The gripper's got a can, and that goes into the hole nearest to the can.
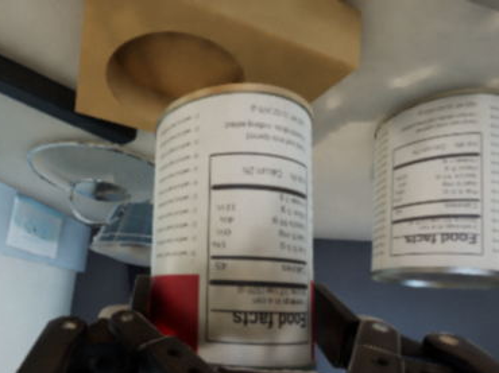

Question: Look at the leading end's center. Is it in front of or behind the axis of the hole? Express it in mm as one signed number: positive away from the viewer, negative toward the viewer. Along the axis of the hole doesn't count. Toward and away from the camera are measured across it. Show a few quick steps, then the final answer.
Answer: Leading end at (230, 131), hole at (174, 88)
Gap along the axis ≈ 28.9 mm
Pushed straight in, it lands at (235, 79)
Its miss has a component of 13.4 px toward the viewer
Scale that way ≈ 1.25 px/mm
Offset = 13.4 / 1.25 = 10.7 mm
Answer: -10.7

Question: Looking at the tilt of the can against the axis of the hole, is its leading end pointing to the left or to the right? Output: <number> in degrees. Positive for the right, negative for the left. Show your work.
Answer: Leading end at (230, 131)
50 mm back along its center line: (228, 228)
If it were straight, that would be at (220, 226)
The difference has a component of 8.7 px to the right
At about 2.08 px/mm, that's 8.7 / 2.08 = 4.2 mm
Its back end leans asin(4.2 / 50) = 5° that way, so its leading end points to the left
Answer: -5
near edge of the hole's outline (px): (173, 31)
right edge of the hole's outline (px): (244, 93)
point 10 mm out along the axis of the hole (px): (172, 105)
